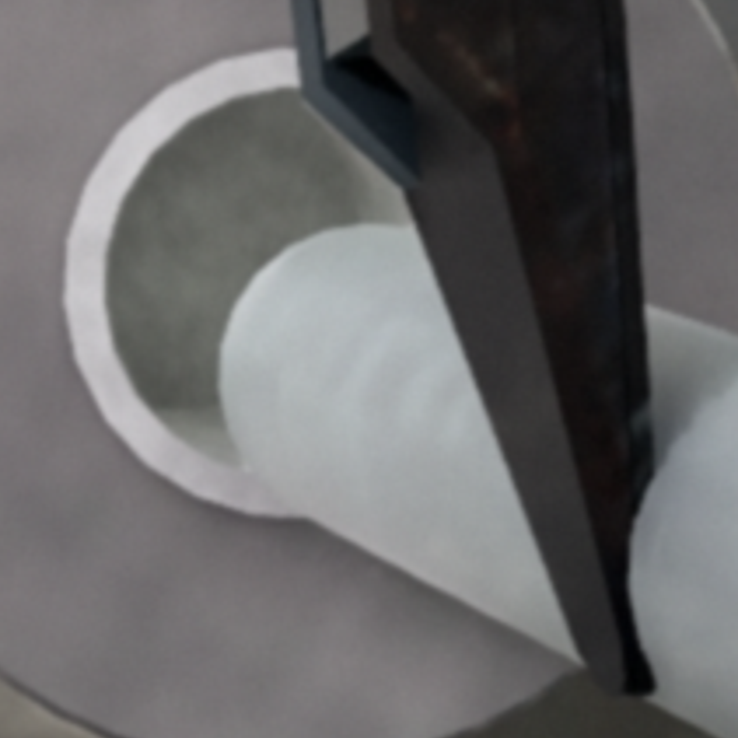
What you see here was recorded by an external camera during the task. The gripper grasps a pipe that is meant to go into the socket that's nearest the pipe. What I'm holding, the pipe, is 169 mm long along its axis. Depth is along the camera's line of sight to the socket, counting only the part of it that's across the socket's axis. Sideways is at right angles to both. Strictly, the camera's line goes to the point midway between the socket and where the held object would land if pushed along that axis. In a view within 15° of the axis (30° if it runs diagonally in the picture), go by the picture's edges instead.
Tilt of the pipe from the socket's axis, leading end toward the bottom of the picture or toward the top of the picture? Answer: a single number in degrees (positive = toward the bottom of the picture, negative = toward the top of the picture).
0
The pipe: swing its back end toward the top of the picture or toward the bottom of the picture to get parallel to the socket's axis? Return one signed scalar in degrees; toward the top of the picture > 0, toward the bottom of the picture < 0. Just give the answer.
0
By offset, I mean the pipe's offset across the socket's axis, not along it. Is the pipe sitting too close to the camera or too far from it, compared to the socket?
Too far
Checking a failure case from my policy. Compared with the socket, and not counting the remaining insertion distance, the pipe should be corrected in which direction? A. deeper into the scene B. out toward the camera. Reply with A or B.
B
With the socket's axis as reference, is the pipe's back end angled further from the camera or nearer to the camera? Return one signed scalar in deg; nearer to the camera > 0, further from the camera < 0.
-1
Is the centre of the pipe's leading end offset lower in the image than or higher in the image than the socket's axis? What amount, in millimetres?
3.7 mm lower
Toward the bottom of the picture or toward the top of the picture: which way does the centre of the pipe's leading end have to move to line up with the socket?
Up
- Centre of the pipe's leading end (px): x=375, y=376
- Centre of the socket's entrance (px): x=305, y=283
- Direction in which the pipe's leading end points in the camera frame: [-0.24, -0.10, 0.96]
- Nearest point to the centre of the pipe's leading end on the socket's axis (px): x=313, y=287
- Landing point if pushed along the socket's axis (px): x=366, y=372
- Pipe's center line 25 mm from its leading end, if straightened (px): x=478, y=424
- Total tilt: 1°
